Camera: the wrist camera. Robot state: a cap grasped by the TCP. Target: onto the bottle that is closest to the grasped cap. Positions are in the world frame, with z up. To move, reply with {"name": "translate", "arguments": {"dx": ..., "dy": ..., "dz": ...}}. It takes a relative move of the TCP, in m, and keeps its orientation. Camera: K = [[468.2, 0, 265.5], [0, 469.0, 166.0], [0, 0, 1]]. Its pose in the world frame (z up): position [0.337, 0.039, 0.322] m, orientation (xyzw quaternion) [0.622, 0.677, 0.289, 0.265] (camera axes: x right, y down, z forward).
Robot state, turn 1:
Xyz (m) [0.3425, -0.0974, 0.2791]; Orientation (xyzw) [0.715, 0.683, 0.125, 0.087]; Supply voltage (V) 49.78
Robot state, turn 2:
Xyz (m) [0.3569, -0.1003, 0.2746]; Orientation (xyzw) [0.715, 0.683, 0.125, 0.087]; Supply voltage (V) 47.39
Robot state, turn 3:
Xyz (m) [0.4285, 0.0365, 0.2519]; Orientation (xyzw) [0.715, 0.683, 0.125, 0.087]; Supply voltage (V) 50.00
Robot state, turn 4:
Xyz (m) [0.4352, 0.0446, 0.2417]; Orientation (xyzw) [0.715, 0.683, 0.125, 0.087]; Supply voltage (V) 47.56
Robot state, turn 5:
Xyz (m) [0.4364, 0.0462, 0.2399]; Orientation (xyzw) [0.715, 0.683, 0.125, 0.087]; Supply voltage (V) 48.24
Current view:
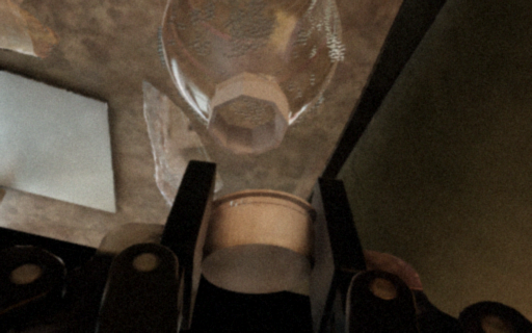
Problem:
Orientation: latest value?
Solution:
[0.715, 0.683, 0.125, 0.087]

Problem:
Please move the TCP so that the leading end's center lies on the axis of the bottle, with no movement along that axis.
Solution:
{"name": "translate", "arguments": {"dx": -0.0036, "dy": -0.0042, "dz": 0.0000}}

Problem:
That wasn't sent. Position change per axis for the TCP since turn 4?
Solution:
[0.0012, 0.0016, -0.0018]
